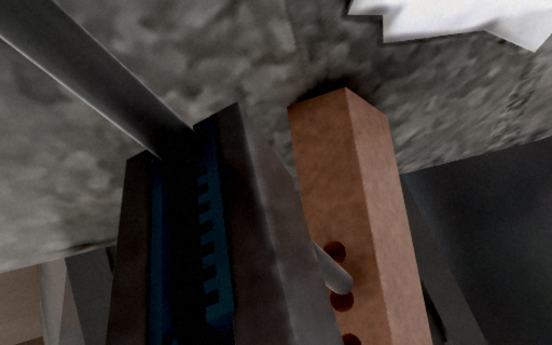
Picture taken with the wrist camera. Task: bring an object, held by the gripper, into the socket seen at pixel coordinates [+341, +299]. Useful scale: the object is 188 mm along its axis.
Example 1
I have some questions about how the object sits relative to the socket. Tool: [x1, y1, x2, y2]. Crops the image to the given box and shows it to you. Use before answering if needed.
[270, 220, 380, 330]
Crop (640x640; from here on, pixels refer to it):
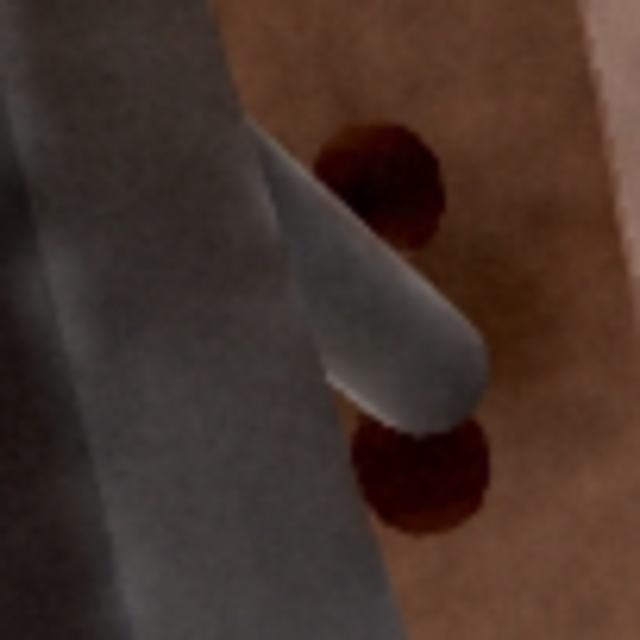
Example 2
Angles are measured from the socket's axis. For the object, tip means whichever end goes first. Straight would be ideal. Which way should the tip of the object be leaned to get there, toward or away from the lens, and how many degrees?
Toward the lens, 9°
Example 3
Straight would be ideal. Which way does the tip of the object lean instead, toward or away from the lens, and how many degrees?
Away from the lens, 9°
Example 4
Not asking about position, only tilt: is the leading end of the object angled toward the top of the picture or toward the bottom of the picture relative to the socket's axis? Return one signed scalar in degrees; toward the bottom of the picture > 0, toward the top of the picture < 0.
+15
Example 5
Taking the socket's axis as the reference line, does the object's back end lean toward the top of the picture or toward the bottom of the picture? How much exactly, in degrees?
15° up
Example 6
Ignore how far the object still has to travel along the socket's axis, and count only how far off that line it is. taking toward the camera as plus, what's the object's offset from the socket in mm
+4 mm
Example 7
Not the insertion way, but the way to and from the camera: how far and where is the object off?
4 mm too close to the camera
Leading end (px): (434, 378)
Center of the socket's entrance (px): (420, 460)
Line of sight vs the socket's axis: 23°
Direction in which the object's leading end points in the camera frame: [0.39, 0.42, 0.82]
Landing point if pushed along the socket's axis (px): (467, 373)
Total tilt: 18°
